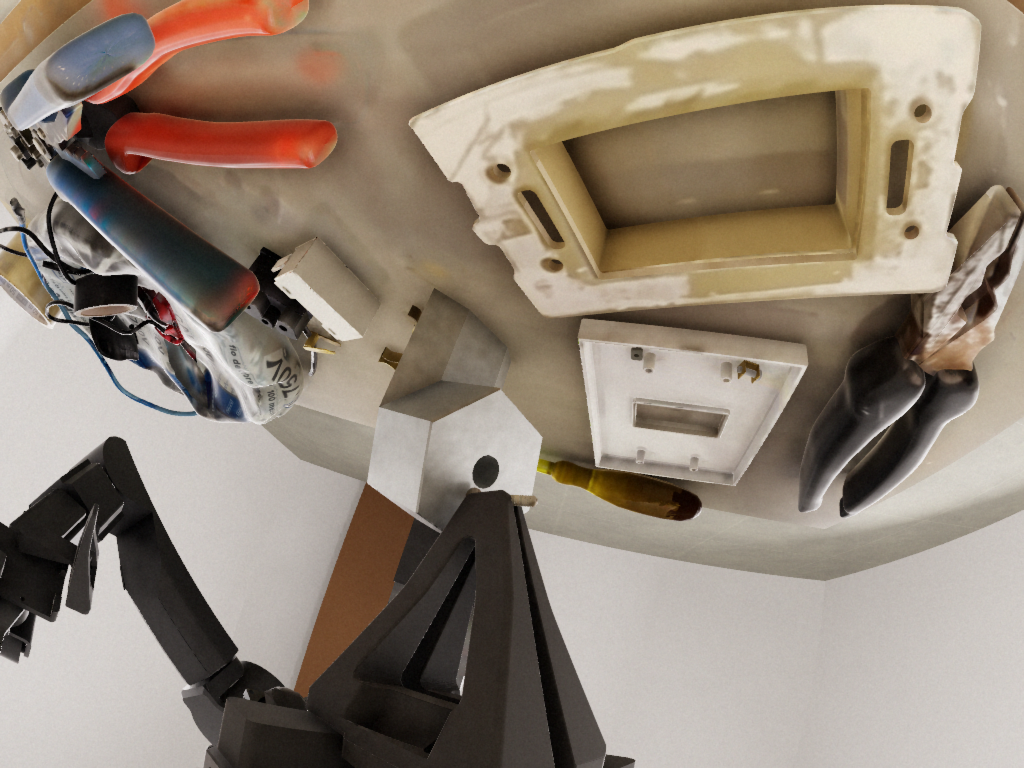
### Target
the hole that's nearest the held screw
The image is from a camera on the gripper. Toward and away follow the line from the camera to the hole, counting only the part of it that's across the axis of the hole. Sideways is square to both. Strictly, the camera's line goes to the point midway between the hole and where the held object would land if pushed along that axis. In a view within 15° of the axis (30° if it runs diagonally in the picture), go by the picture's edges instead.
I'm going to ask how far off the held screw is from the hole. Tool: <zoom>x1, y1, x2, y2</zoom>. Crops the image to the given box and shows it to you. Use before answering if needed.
<zoom>380, 400, 540, 560</zoom>
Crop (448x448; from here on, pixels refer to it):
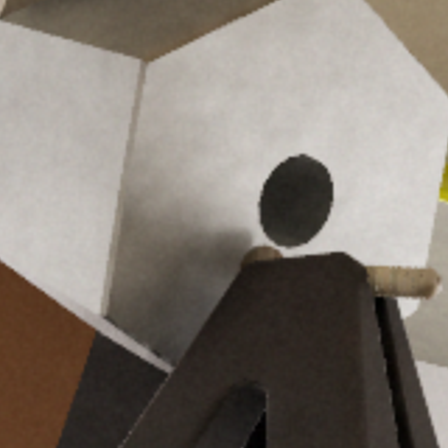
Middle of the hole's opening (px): (296, 201)
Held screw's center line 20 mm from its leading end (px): (401, 282)
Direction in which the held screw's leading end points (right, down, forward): [-0.77, 0.12, 0.62]

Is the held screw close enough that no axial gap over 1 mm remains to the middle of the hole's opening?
Yes
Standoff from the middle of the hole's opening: 1.0 mm
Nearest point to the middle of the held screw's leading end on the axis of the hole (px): (302, 203)
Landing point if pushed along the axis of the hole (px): (249, 271)
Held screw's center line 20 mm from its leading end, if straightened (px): (380, 327)

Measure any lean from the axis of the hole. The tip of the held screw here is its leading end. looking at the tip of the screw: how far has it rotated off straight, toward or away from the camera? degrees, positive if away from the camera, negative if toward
-3°

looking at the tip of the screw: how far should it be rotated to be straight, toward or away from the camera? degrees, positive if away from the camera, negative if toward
+3°

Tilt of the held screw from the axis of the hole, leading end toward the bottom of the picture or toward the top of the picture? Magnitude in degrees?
Down, 14 deg

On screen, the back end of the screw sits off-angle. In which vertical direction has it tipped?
Up

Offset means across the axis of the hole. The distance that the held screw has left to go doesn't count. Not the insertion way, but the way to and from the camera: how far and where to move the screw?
2.7 mm farther from the camera
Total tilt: 14 deg
